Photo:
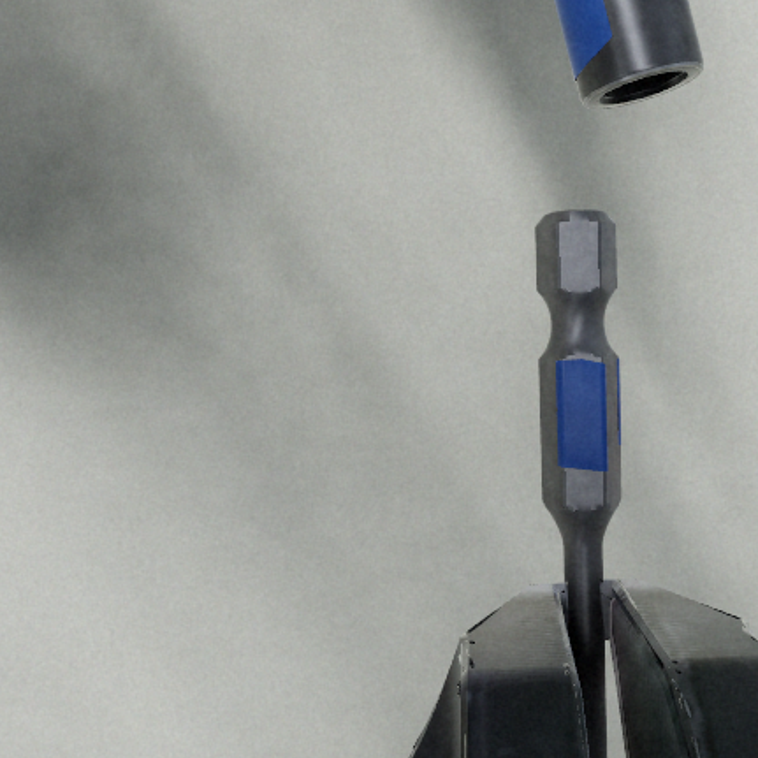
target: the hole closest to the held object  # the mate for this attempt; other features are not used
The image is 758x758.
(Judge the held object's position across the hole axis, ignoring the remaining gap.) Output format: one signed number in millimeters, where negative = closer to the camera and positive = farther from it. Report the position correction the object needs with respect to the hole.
-6
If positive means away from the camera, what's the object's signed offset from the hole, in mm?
+6 mm
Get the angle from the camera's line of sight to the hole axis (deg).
79
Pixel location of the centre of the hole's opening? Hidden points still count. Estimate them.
x=643, y=88
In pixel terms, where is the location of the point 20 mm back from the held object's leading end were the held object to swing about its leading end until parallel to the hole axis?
x=631, y=433
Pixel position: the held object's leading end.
x=575, y=212
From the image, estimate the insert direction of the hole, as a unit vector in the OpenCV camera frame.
[-0.25, -0.97, -0.04]
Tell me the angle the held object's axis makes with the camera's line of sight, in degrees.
84
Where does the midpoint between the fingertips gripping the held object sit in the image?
x=582, y=603
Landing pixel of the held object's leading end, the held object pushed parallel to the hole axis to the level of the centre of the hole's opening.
x=553, y=129
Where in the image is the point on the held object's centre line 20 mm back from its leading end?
x=580, y=439
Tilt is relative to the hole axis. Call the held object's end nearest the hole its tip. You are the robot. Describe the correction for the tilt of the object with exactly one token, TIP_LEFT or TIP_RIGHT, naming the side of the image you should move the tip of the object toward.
TIP_LEFT
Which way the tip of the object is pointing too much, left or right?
It points too much to the right.
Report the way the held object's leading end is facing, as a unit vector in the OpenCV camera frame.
[-0.03, -1.00, -0.08]
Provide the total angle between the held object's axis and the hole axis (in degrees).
13
